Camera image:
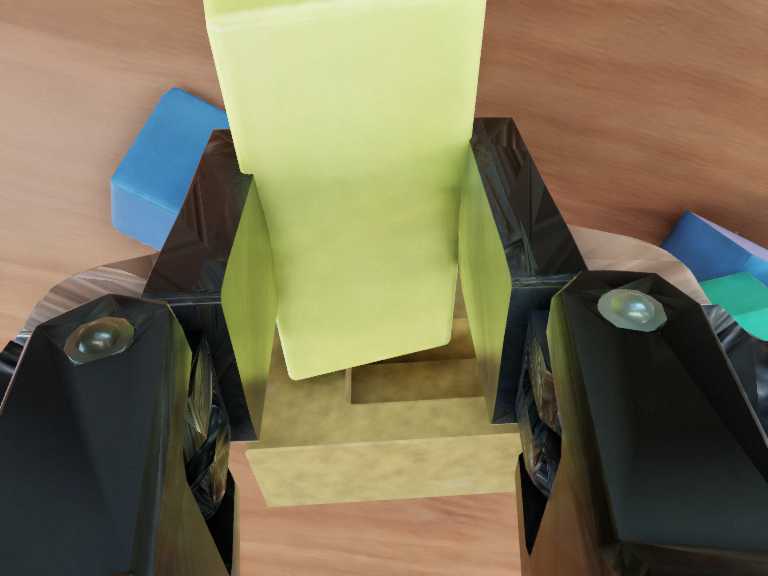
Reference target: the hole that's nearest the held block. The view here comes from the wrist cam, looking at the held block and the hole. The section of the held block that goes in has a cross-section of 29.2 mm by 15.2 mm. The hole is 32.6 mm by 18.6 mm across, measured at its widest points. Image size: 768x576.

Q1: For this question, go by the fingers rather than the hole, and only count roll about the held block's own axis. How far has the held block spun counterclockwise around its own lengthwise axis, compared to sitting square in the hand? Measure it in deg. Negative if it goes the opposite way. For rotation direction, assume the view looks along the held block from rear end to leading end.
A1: 13
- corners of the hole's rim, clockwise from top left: (344, 325), (504, 315), (524, 394), (345, 404)
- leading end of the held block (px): (363, 332)
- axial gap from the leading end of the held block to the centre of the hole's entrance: 0.0084 m
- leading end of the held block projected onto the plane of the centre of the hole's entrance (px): (365, 360)

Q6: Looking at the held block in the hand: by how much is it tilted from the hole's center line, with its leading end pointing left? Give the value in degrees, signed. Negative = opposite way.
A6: 1

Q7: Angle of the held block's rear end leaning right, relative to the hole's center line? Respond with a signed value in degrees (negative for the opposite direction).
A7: 1

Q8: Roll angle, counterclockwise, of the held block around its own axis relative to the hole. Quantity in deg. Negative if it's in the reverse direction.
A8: 13
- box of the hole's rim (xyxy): [344, 315, 524, 404]
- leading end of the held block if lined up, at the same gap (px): (431, 330)

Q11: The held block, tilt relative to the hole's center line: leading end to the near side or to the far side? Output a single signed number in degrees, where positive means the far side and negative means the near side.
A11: -1

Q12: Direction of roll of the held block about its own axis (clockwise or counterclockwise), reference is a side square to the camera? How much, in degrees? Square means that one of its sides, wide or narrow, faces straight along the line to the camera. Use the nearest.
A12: 12° counterclockwise
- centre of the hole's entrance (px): (429, 357)
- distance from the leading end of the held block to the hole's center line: 0.0122 m
